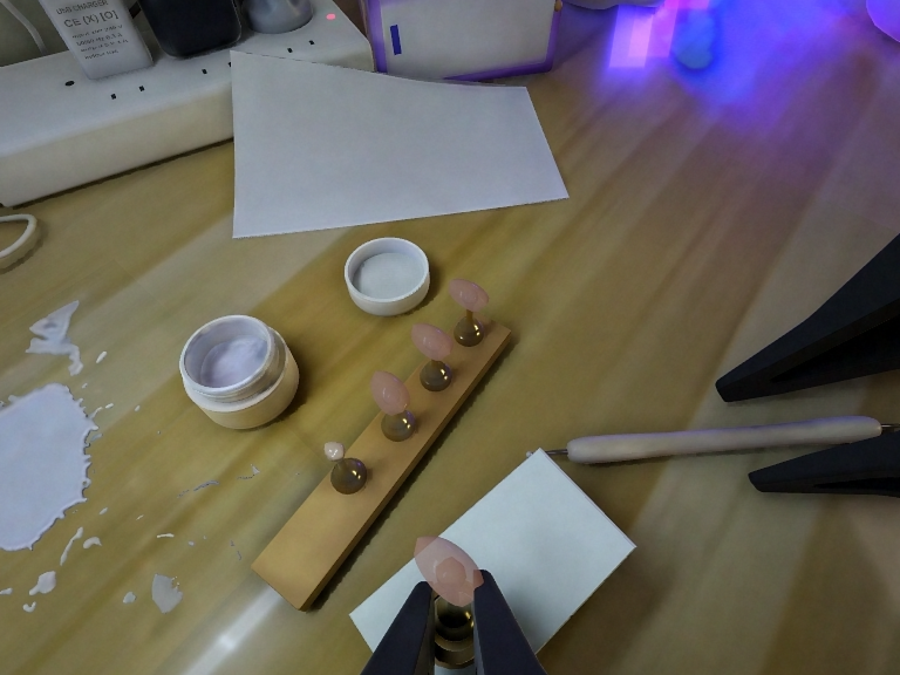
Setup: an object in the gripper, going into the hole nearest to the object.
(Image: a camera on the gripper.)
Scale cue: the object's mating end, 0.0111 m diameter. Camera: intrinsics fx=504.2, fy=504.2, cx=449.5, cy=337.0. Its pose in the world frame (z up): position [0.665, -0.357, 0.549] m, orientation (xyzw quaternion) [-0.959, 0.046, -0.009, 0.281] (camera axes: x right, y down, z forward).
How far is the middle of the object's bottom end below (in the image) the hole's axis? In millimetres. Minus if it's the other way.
0

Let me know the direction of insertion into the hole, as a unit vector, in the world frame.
[0.00, 0.00, -1.00]

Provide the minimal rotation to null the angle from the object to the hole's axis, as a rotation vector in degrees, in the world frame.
[17, 0, 0]

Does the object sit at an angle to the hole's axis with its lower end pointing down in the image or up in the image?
down

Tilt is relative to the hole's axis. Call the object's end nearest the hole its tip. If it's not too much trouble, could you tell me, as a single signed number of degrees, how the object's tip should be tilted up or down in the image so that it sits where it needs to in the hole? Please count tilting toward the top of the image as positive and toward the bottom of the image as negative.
+17°

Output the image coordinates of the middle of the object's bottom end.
(455, 622)

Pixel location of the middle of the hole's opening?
(453, 621)

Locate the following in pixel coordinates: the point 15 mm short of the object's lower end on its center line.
(452, 591)

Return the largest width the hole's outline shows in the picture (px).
82

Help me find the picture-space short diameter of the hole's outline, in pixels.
71

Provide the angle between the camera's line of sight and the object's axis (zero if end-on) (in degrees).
20

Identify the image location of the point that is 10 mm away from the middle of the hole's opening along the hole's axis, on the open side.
(453, 618)

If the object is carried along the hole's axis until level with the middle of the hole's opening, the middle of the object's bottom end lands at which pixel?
(455, 623)

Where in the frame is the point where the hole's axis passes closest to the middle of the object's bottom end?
(453, 620)
